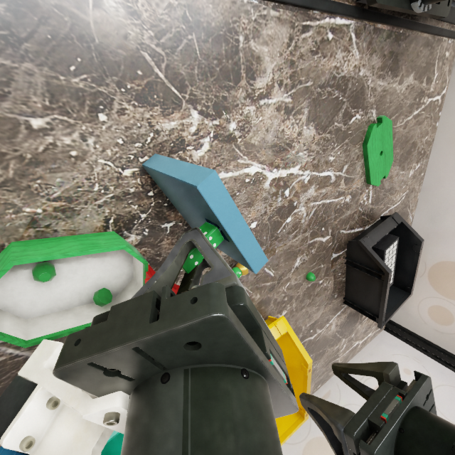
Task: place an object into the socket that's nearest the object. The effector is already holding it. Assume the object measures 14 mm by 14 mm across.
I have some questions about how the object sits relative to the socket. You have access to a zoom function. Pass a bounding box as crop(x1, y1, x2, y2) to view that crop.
crop(150, 180, 250, 280)
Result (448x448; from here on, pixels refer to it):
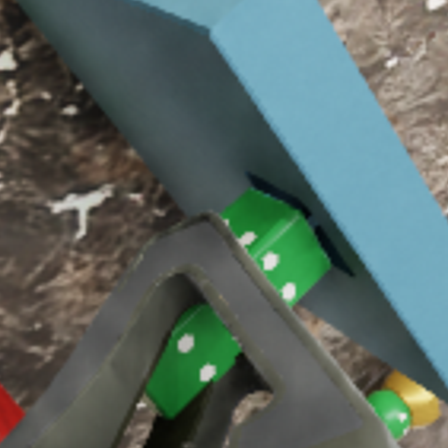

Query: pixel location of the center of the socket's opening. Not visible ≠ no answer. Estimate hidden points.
(298, 223)

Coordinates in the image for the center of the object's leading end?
(292, 225)

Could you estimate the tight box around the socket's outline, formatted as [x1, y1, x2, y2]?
[238, 166, 358, 280]

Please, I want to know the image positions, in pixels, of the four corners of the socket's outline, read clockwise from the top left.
(238, 166), (303, 201), (358, 280), (293, 241)

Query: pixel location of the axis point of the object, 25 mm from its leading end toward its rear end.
(181, 332)

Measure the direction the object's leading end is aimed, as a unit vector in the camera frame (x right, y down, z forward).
[0.67, -0.66, 0.34]

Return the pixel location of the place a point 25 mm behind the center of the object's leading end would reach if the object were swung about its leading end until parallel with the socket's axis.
(180, 335)

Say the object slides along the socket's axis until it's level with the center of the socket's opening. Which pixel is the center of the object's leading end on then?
(299, 218)

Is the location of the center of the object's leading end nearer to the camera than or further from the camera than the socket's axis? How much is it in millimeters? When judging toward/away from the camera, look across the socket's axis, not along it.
Unclear from this view: probably between 6.0 mm nearer and 5.0 mm further. A closer look or another angle would help.

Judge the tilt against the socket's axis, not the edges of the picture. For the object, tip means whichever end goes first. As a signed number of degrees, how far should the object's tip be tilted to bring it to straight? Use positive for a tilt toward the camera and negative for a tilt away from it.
+5.7°

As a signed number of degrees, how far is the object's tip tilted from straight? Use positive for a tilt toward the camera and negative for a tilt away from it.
-5.7°

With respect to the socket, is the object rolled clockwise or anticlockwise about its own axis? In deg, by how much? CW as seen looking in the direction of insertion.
Clockwise, 1.1°
